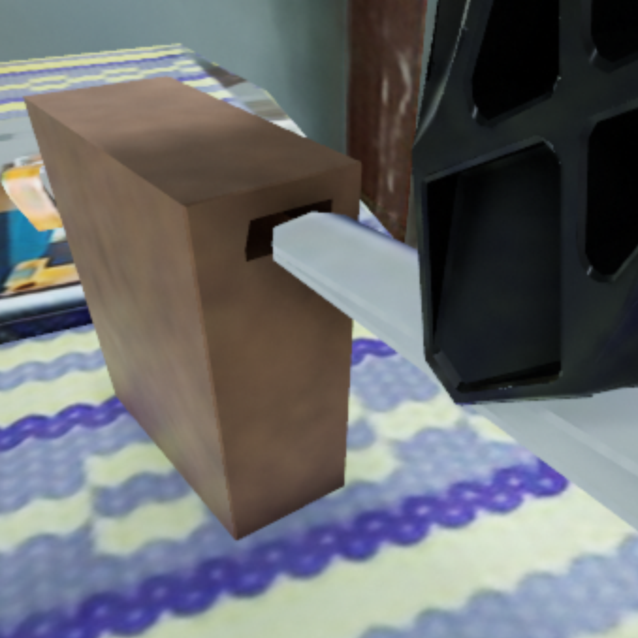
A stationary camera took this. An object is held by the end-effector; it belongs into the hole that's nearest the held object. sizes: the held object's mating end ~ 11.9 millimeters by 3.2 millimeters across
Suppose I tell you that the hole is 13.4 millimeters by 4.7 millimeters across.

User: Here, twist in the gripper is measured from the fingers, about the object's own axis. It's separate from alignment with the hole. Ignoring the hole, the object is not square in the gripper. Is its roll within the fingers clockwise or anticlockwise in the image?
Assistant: Anticlockwise

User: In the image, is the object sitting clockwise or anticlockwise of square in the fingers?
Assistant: anticlockwise

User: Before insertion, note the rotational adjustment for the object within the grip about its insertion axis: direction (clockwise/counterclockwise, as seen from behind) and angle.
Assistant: Clockwise, 6°

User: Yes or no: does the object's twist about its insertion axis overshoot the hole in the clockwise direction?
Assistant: No

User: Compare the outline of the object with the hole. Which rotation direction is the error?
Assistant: Counterclockwise

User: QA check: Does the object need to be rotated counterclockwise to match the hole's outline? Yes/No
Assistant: No
